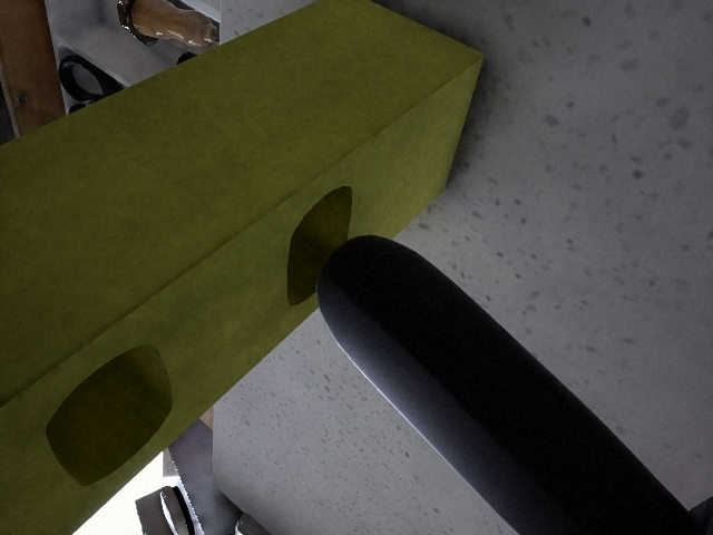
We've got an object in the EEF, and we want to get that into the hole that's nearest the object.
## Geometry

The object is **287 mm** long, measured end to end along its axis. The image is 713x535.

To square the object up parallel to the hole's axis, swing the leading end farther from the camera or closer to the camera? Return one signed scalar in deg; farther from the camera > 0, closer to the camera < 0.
0
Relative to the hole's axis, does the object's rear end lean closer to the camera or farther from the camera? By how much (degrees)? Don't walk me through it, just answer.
0°
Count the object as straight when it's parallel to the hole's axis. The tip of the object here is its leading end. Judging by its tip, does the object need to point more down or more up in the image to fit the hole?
down
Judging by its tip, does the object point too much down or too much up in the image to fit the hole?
up
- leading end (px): (331, 255)
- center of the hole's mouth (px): (319, 248)
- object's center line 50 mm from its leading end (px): (501, 423)
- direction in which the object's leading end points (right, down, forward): [-0.68, -0.66, 0.33]
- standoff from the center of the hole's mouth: 3.1 mm
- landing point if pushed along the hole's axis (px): (321, 248)
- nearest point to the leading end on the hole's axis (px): (330, 255)
